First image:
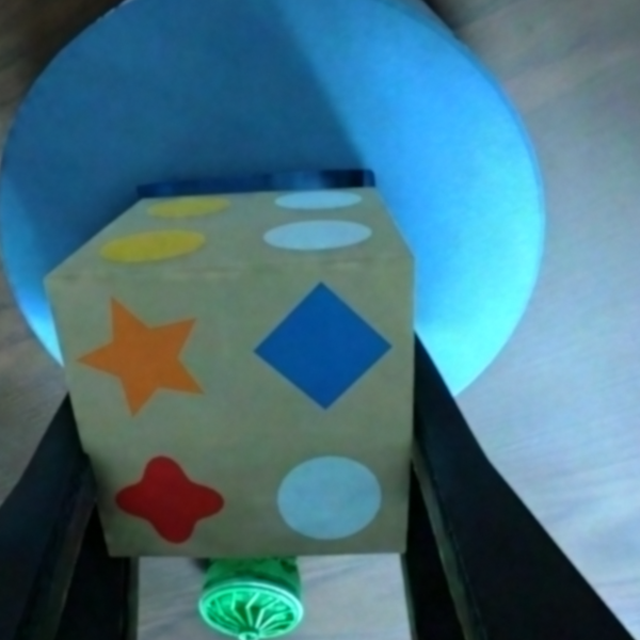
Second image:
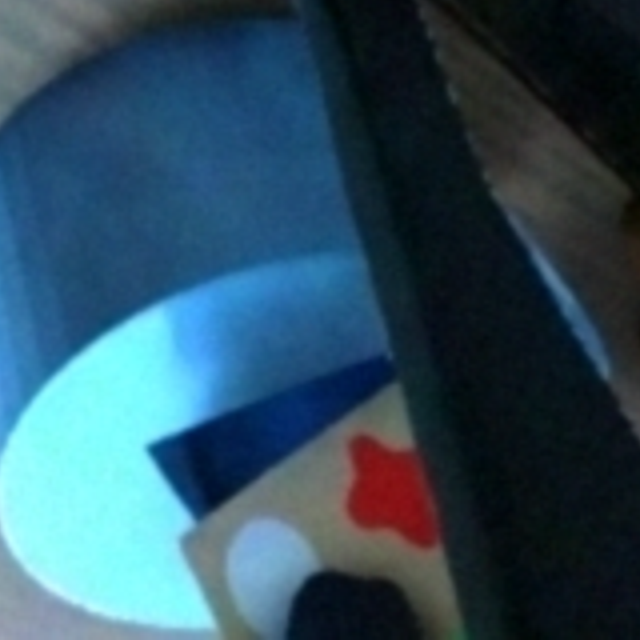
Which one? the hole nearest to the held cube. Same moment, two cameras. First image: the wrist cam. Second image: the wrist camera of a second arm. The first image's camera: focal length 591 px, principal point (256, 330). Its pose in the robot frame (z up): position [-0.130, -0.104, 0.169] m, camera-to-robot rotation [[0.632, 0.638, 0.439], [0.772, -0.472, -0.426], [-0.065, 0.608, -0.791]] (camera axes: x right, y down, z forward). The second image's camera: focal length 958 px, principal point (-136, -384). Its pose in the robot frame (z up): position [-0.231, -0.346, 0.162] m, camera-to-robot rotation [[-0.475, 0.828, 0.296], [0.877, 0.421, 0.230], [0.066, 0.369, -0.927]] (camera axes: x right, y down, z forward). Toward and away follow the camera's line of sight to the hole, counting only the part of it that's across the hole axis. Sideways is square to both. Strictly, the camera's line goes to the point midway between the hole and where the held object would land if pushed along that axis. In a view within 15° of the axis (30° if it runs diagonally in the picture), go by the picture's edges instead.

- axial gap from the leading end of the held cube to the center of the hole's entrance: 7.7 mm
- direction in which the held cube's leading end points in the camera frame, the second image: [-0.27, -0.27, 0.92]
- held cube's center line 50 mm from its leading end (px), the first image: (243, 430)
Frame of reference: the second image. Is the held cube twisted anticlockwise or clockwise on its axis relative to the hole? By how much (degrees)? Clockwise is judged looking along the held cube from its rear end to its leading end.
clockwise, 1 degree
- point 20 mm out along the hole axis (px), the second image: (358, 597)
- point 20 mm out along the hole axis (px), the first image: (257, 332)
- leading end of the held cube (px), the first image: (262, 302)
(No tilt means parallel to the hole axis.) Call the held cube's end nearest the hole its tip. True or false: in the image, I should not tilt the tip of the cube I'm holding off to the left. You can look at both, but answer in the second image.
True
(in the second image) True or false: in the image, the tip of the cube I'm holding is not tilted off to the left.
False
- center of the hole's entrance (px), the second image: (303, 464)
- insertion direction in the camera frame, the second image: [-0.07, -0.37, 0.93]
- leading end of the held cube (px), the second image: (318, 514)
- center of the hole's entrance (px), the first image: (262, 279)
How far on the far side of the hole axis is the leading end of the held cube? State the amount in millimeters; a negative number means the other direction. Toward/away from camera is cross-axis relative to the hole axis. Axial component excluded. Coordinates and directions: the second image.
0.3
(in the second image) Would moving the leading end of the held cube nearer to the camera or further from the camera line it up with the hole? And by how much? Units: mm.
nearer, 0.3 mm
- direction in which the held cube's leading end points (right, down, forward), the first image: [0.07, -0.42, 0.91]
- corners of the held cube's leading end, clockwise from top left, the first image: (140, 196), (375, 185), (370, 395), (168, 399)
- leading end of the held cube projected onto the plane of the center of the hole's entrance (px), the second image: (299, 466)
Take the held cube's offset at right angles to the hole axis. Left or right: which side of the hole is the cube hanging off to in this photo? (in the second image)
left
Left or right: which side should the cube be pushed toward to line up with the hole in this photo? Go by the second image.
right
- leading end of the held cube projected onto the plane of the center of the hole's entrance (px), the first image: (264, 283)
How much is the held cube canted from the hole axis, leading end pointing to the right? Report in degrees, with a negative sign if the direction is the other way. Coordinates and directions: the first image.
1
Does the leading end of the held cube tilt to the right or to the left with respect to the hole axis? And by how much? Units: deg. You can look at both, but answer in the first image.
right, 1 degree
